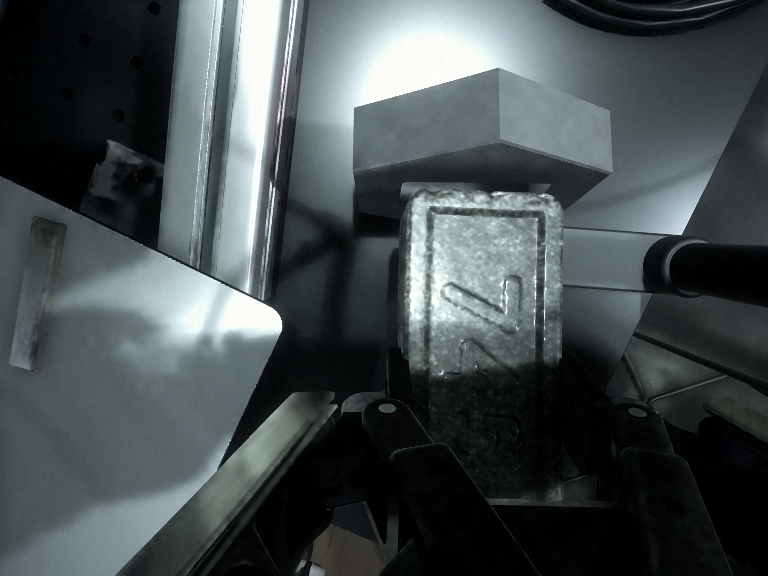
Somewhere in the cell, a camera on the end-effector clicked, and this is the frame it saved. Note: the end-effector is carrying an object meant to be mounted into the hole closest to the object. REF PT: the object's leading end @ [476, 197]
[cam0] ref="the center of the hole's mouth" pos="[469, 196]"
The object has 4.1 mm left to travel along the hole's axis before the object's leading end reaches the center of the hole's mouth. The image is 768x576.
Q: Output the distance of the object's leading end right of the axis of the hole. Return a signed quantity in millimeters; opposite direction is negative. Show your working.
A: Leading end at [476, 197], hole at [469, 196]
Gap along the axis ≈ 4.1 mm
Pushed straight in, it lands at [476, 186]
Its miss has a component of 6.2 px right
Scale that way ≈ 2.86 px/mm
Offset = 6.2 / 2.86 = 2.2 mm
=> 2.2

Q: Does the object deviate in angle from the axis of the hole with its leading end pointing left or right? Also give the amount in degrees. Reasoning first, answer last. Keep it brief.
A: Leading end at [476, 197]
50 mm back along its center line: [475, 343]
If it were straight, that would be at [477, 343]
The difference has a component of 2.7 px left
At about 3.05 px/mm, that's 2.7 / 3.05 = 0.9 mm
Its back end leans asin(0.9 / 50) = 1° that way, so its leading end points right
=> Right, 1 degree

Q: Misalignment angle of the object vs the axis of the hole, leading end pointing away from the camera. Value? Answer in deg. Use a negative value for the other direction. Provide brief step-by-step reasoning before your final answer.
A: If it were straight, the object would be seen about 72° from end-on
It's seen about 75° from end-on
Its back end leans 75 - 72 = 3° away from the camera, so its leading end points towards the camera
=> -3

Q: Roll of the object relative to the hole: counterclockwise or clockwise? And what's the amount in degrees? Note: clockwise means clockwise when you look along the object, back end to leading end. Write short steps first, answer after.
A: Across its leading end, its midline runs from [412, 195] to [539, 199]
Matched to the hole, that would run from [412, 196] to [540, 198]
So it's rolled about 1° clockwise
=> Clockwise, 1 degree

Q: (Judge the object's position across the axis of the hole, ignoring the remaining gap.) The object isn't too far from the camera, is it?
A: No, it isn't.

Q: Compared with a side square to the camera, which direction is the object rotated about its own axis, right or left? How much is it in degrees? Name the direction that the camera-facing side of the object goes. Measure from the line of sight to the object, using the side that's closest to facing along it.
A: Right, 12 degrees

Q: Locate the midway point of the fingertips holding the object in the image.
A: [474, 370]

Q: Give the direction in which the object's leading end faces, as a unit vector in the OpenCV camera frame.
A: [0.02, -1.00, 0.08]

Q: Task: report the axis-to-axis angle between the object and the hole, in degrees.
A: 3 degrees
